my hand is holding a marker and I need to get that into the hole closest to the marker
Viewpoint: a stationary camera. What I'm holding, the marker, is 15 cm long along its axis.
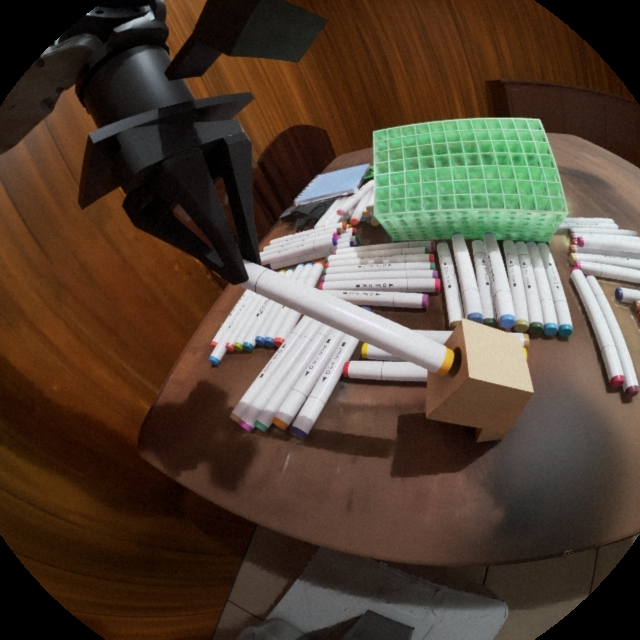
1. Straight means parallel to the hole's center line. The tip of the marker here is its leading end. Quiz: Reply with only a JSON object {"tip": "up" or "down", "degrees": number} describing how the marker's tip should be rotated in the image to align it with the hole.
{"tip": "up", "degrees": 9}

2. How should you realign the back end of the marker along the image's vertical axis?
Tilt it down

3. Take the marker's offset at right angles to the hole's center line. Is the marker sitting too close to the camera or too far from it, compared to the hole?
Too far

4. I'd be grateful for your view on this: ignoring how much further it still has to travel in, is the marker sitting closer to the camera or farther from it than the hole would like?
farther

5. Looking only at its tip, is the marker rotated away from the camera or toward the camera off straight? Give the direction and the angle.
Toward the camera, 7°

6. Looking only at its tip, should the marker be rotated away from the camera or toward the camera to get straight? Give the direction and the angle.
Away from the camera, 7°

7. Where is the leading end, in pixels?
[448, 363]

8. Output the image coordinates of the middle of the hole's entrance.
[454, 362]

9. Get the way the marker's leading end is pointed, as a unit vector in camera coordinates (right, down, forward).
[0.89, 0.40, -0.20]

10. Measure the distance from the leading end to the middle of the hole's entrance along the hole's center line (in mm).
2 mm

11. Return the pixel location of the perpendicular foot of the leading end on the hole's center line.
[451, 361]

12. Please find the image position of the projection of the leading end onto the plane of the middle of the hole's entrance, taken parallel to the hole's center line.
[451, 364]
